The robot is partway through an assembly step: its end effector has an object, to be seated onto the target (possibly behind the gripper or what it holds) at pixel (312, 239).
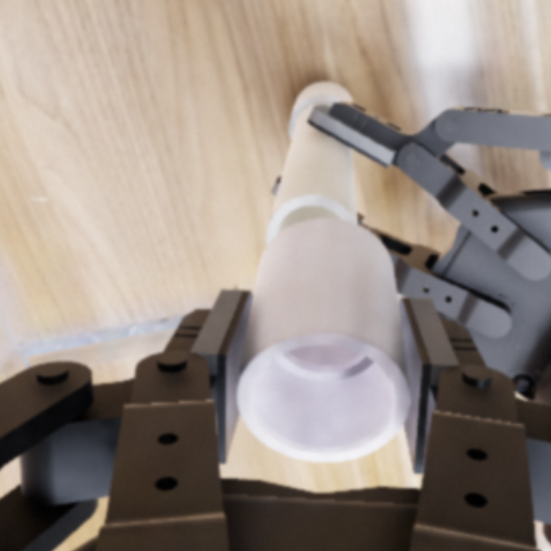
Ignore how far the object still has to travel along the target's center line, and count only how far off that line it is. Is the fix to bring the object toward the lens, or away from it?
Away from the lens, 1.9 mm.
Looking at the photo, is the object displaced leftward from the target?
No
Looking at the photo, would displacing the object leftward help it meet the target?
Yes
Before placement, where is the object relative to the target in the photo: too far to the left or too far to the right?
It's too far to the right.
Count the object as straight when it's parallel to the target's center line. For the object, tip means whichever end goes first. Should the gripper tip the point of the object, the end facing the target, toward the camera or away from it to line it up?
Away from it
